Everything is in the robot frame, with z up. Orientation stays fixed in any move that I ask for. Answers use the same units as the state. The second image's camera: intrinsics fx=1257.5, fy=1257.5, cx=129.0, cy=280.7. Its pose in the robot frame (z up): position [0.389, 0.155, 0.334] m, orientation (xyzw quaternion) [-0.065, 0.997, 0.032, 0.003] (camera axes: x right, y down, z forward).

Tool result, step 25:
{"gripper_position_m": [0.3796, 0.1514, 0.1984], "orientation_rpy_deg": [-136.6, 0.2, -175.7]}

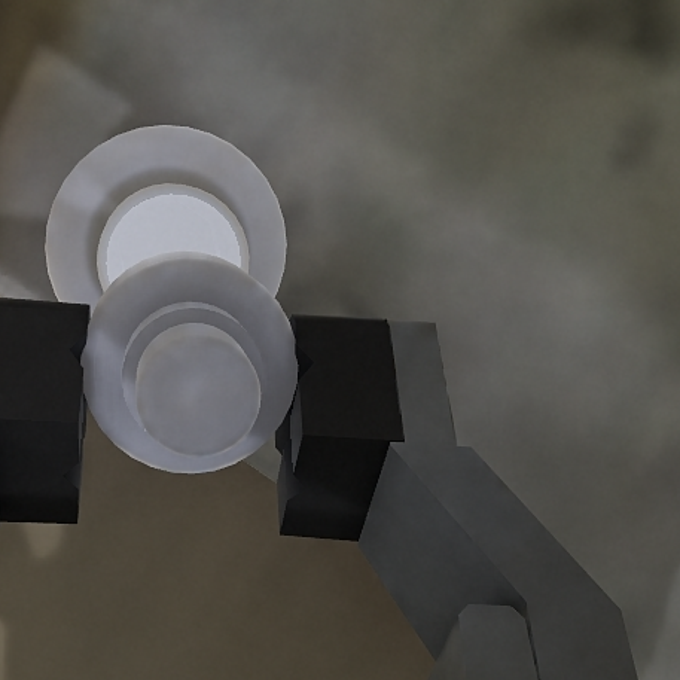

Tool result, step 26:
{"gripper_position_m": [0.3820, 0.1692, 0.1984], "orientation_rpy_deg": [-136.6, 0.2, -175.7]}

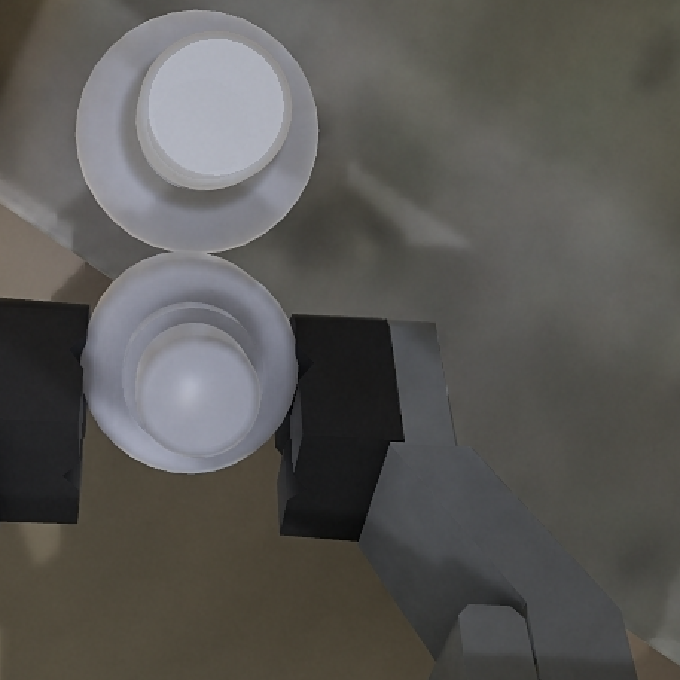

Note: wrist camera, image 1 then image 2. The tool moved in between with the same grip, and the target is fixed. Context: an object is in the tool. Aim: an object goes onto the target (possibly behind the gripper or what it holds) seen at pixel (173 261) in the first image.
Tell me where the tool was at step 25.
[0.3796, 0.1514, 0.1984]
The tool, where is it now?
[0.3820, 0.1692, 0.1984]
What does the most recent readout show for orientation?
[-136.6, 0.2, -175.7]
